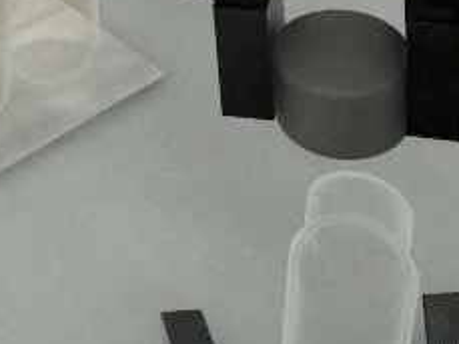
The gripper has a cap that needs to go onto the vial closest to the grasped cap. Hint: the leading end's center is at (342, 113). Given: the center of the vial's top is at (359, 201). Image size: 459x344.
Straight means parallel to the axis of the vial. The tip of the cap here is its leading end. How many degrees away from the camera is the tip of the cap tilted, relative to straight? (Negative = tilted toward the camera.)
2.8°
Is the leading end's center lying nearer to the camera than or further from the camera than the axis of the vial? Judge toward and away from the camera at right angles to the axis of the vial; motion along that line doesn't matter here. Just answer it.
Further
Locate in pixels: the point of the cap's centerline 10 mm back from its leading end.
(340, 59)
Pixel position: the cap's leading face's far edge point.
(347, 69)
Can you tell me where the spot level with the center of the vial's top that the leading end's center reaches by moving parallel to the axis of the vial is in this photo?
(334, 193)
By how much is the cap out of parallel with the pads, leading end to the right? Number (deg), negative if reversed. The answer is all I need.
-0.3
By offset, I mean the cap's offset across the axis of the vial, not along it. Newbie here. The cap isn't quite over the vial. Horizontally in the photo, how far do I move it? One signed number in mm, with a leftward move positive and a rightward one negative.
-3.9 mm
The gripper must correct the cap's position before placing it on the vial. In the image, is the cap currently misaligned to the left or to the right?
To the left
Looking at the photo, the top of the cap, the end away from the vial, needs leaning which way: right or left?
right
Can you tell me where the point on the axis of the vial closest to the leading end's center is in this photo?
(368, 121)
